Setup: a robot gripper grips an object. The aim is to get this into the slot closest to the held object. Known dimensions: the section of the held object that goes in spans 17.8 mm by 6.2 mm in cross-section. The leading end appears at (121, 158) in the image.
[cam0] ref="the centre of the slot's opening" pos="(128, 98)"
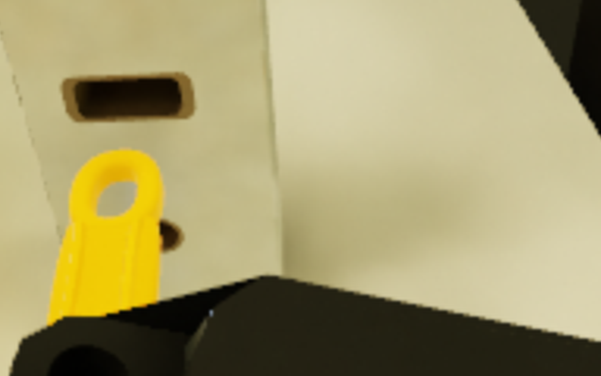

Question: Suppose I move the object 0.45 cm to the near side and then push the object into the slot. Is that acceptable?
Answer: Not yet. That move goes the wrong way. Swing the object's tail end 6.5 degrees to the far side, pivoting on its leading end. Roll it 3.6 degrees clockwise, as seen from its tail end. Move the object 0.45 cm to the far side. Then push it straight in.
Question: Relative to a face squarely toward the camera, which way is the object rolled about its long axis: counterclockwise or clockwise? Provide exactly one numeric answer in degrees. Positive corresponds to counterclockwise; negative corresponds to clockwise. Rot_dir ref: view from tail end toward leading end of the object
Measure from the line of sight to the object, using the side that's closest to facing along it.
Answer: +16.7
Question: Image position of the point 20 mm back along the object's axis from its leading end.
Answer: (112, 229)
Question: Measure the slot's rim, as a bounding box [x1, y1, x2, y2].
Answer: [73, 77, 182, 118]
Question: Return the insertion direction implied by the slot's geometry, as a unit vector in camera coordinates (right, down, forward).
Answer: [0.10, -0.74, 0.67]
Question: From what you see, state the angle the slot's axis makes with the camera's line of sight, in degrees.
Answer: 45.5
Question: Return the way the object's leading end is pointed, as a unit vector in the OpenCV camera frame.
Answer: [0.10, -0.66, 0.75]
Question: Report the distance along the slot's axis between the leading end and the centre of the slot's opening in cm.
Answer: 2.11 cm
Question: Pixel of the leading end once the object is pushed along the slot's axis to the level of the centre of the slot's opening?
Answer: (130, 83)
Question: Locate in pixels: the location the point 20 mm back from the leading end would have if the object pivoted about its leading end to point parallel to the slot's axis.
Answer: (112, 237)
